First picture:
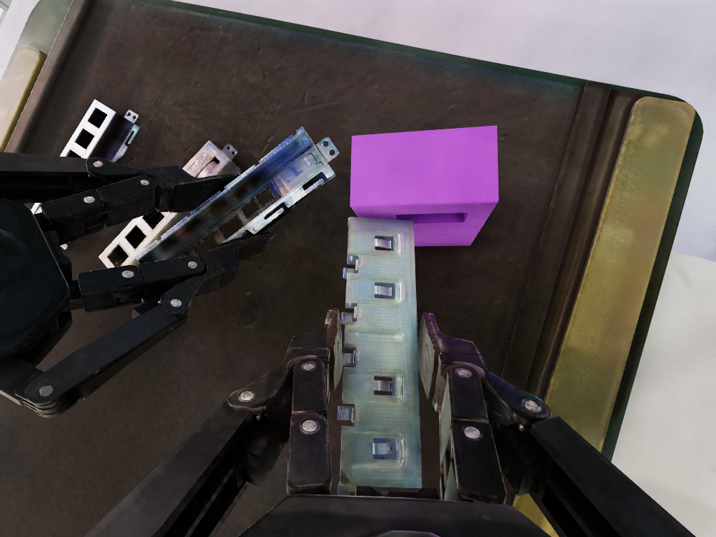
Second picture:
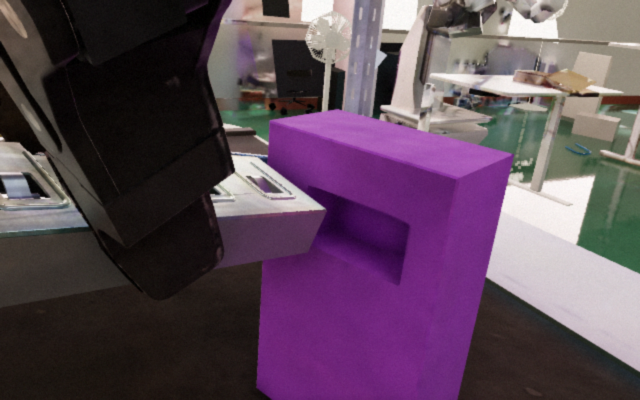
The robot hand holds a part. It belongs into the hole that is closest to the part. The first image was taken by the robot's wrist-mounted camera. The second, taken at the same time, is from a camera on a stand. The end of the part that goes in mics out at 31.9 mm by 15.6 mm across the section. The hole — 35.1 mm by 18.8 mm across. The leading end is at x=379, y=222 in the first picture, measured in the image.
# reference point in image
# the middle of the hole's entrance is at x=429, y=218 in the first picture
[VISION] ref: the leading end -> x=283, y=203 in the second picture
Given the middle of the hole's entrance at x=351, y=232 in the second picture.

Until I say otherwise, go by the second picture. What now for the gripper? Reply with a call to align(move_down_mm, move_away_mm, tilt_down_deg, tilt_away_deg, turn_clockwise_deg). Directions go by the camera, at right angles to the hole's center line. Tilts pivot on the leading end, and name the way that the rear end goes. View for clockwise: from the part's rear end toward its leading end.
align(15.0, -19.4, 9, 8, -14)

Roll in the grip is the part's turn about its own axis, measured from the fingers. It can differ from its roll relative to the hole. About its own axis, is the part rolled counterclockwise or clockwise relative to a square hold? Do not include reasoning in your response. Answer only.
Clockwise
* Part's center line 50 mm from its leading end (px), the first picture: x=377, y=322
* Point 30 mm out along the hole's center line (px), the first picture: x=429, y=279
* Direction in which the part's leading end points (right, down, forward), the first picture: [0.04, -0.95, 0.32]
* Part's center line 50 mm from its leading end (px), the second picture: x=136, y=212
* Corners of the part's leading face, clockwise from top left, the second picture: x=259, y=156, x=330, y=209, x=310, y=253, x=242, y=197
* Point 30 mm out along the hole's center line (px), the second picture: x=273, y=267
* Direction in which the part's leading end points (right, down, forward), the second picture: [0.60, -0.04, 0.80]
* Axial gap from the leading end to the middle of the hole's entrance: 1.9 mm
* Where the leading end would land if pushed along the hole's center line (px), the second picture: x=288, y=201
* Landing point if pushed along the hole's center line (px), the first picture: x=379, y=219
